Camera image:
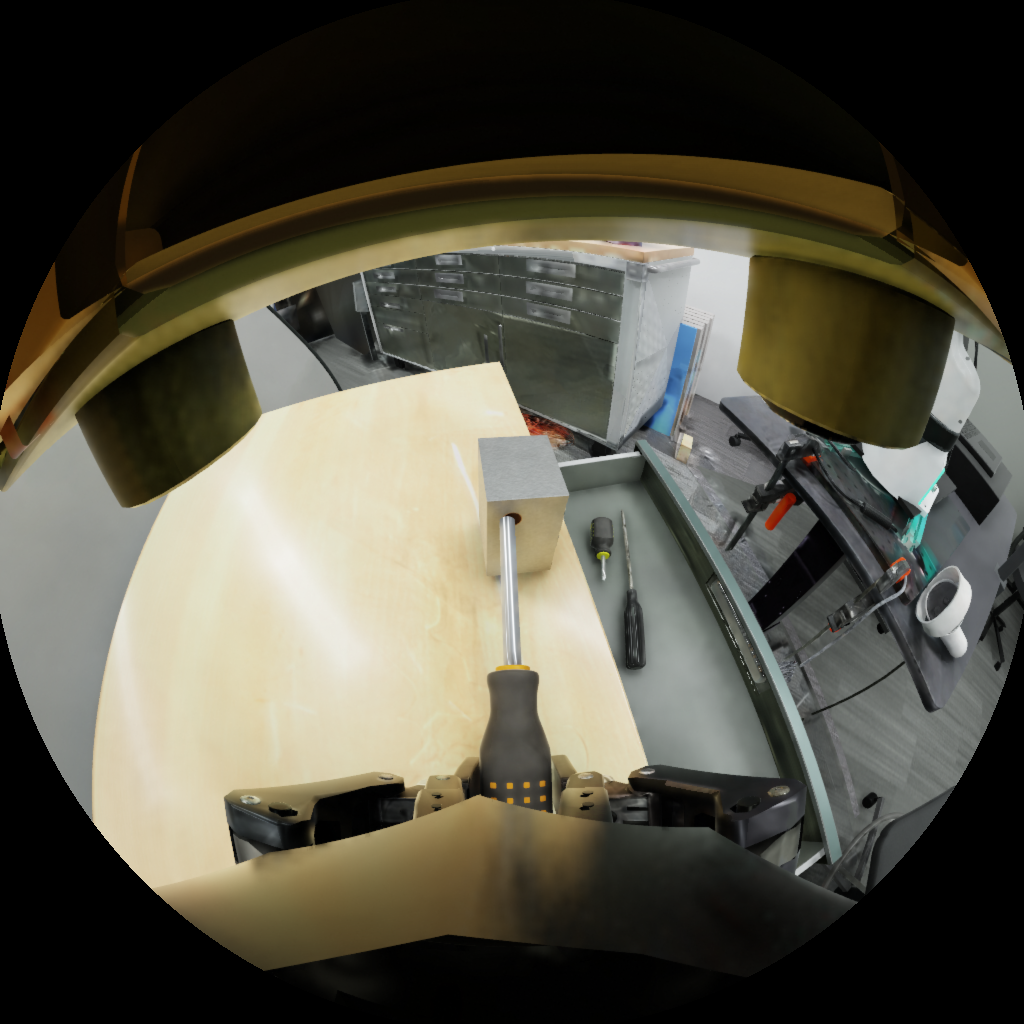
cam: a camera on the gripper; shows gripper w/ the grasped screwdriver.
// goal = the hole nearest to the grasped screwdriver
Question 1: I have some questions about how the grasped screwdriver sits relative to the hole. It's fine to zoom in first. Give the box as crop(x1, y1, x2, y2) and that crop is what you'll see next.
crop(450, 490, 550, 590)
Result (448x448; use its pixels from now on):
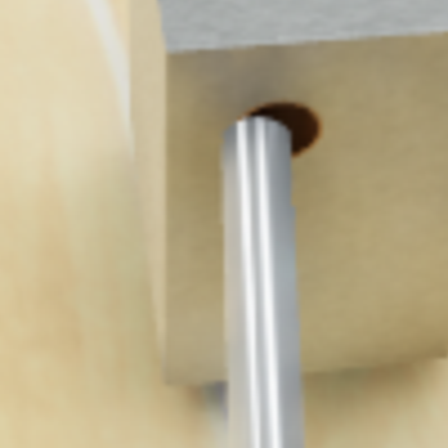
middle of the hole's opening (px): (276, 132)
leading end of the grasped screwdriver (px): (255, 133)
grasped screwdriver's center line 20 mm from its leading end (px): (260, 290)
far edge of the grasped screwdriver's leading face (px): (260, 150)
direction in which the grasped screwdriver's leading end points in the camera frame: [-0.03, -0.84, 0.54]
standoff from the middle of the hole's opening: 2.4 mm
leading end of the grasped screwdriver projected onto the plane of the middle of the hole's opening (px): (252, 117)
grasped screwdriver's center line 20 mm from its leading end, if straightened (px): (282, 274)

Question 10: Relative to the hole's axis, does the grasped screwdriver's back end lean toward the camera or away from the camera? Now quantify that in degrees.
7.5° away

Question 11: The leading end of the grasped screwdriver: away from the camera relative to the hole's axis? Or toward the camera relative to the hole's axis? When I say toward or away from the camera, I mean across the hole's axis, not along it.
toward

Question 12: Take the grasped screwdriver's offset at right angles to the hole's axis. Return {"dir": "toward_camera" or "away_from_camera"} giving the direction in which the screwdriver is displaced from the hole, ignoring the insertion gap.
{"dir": "toward_camera"}

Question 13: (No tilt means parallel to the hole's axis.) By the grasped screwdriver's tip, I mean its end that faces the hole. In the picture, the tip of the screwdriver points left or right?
right

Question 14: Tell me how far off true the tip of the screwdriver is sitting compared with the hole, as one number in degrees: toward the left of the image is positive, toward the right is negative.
-7.7°
